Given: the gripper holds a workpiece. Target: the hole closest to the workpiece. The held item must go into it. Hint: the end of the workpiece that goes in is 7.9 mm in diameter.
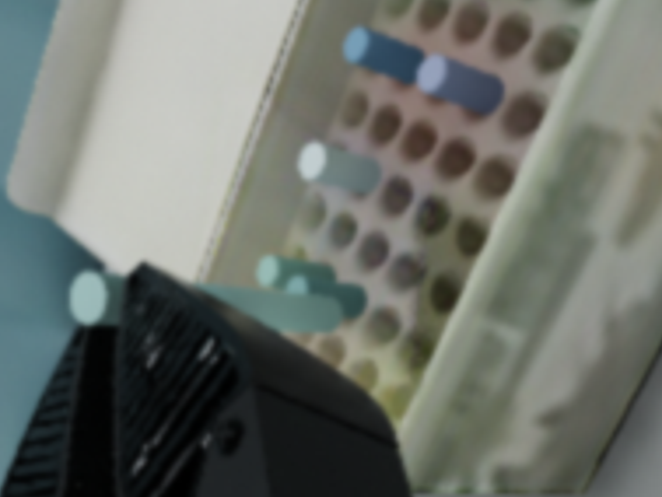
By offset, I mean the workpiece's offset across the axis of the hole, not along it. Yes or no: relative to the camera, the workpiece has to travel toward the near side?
No

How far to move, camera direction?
3.6 mm away from the camera.

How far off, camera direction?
3.6 mm too close to the camera.

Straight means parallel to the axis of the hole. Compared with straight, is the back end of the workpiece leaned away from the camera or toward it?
Toward the camera

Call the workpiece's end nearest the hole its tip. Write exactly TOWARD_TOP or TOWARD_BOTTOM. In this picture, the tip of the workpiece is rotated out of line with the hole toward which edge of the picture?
TOWARD_TOP

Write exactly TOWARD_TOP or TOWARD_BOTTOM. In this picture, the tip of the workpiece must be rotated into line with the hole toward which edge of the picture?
TOWARD_BOTTOM
